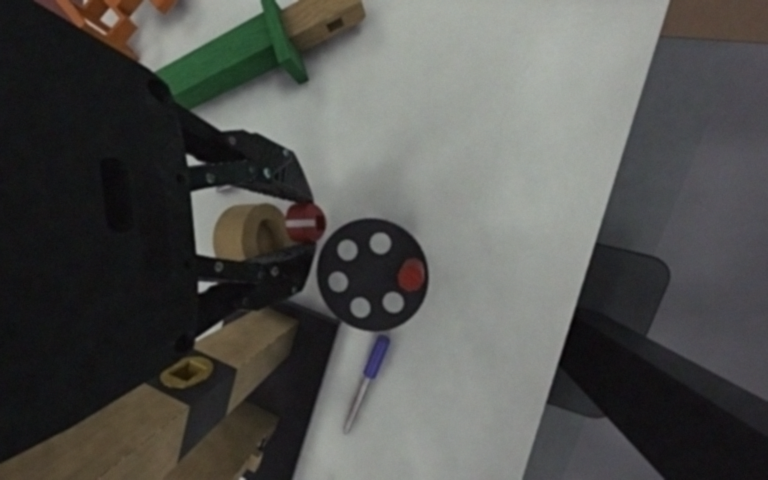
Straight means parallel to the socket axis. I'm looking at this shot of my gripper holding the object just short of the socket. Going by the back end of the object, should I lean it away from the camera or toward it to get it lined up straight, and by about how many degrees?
Away from the camera, 7.6°

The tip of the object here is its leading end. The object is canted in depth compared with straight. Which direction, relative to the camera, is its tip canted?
Away from the camera

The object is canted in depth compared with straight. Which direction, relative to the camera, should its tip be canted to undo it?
Toward the camera

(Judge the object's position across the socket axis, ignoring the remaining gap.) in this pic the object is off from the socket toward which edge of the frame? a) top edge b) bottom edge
a

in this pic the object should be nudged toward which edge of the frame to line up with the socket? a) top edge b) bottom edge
b

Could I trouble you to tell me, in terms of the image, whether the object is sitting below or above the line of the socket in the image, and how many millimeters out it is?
Above, 13.9 mm
